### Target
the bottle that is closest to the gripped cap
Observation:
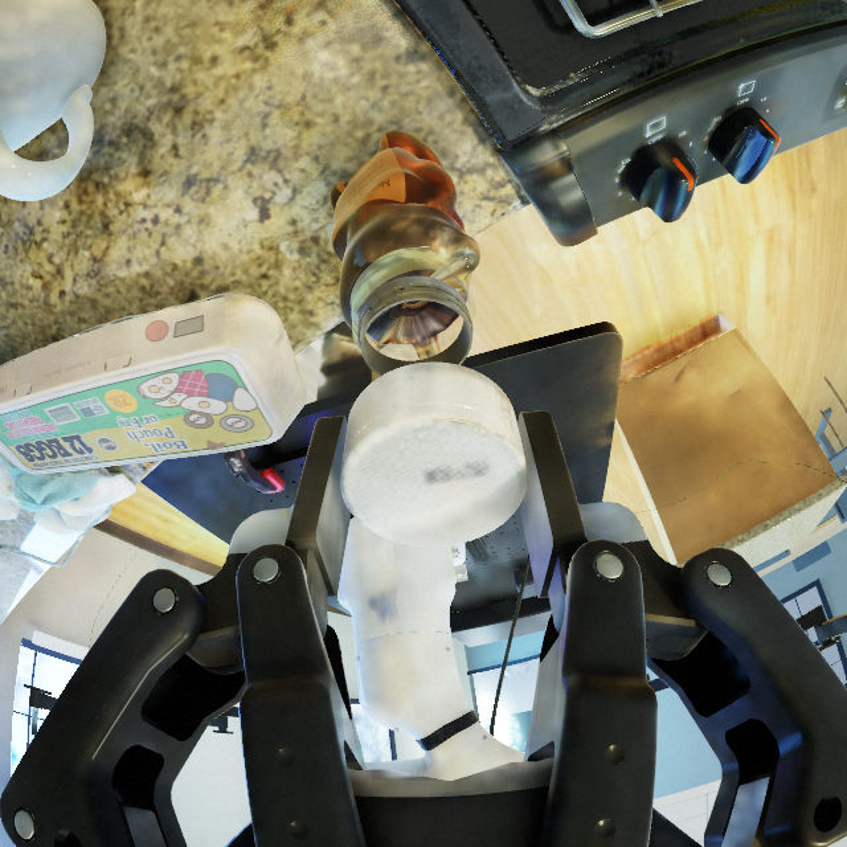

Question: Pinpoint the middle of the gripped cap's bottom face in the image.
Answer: (432, 435)

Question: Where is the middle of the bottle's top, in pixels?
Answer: (417, 344)

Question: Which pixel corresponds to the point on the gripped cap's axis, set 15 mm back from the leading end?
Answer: (434, 479)

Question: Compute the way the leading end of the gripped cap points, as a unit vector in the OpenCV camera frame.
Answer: [-0.01, -0.61, 0.79]

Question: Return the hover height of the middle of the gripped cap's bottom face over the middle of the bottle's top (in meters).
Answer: 0.0335 m

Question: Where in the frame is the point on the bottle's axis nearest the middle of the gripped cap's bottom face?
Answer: (431, 434)

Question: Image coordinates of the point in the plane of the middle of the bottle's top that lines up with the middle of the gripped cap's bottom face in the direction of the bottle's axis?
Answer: (417, 345)

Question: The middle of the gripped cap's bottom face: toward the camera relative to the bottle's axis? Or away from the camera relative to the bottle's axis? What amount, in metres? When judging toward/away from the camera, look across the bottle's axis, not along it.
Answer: away, 0.0002 m

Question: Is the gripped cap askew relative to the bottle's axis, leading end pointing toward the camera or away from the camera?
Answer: away

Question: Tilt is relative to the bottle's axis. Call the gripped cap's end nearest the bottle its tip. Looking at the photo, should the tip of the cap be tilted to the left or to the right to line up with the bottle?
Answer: To the left.
